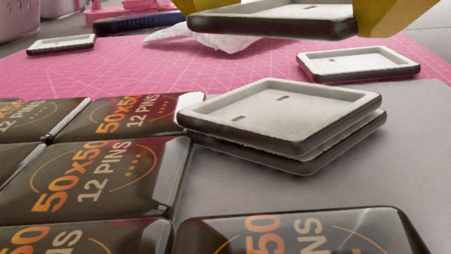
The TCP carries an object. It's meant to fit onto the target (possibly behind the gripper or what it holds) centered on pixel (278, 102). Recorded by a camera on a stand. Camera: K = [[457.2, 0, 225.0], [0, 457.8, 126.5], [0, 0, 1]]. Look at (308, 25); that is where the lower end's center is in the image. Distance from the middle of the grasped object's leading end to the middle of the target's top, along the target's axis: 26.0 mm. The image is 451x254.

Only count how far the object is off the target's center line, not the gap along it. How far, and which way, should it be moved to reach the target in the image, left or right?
9.8 mm left

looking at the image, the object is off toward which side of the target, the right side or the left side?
the right side

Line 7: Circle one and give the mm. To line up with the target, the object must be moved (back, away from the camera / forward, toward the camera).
Back, away from the camera, 11.5 mm

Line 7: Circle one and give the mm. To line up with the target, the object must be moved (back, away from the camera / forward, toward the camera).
Back, away from the camera, 11.5 mm

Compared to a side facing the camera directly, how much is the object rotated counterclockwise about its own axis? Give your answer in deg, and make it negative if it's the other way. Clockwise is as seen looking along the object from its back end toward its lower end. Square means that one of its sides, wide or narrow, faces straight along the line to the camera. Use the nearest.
-34

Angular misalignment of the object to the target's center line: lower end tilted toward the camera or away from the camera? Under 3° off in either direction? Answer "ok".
ok

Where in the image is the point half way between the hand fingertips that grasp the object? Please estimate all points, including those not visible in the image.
(283, 33)

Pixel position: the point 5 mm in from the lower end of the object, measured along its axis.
(307, 7)

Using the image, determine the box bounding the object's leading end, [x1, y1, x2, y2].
[191, 11, 425, 48]

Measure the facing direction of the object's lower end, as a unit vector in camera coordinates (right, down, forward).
[0.09, 0.93, 0.35]

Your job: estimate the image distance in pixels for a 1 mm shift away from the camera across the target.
1.0
